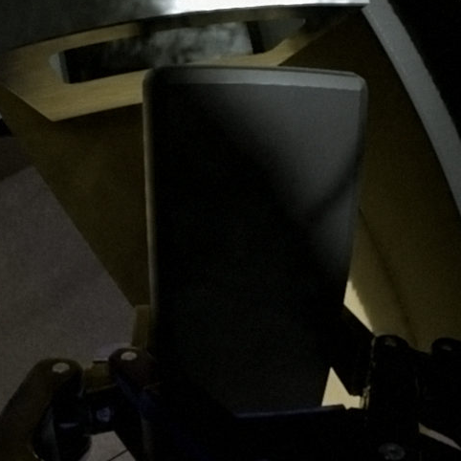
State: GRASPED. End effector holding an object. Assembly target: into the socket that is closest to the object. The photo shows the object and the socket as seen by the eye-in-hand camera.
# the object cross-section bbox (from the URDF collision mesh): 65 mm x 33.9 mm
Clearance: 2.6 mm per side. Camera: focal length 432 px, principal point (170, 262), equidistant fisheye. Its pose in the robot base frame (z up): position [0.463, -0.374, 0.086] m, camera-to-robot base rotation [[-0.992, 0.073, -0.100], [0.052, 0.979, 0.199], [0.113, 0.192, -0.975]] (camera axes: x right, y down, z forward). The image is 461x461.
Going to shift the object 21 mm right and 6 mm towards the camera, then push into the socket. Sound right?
No. That move goes the wrong way. Tilt the object's back end 11° right and 10° towards the camera, pivoting on its leading end. Shift the object 21 mm left and 6 mm towards the camera. Then push it straight in.

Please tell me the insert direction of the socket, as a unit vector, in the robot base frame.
[0.14, -0.99, 0.00]

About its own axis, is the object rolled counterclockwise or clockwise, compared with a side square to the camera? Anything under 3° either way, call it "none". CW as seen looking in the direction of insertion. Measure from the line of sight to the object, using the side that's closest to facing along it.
clockwise

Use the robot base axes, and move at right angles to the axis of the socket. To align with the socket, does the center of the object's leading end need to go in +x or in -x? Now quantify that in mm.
22 mm +x
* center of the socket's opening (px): (176, 49)
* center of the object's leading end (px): (252, 66)
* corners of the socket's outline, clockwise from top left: (44, 54), (312, 17), (268, 53), (65, 86)
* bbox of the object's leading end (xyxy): [145, 63, 368, 74]
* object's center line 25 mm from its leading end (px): (251, 147)
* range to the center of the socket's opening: 13.0 cm
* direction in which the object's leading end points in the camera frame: [-0.02, -0.91, -0.41]
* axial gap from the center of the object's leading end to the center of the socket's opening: 8 mm
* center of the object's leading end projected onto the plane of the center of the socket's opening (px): (246, 41)
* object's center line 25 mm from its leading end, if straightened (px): (268, 147)
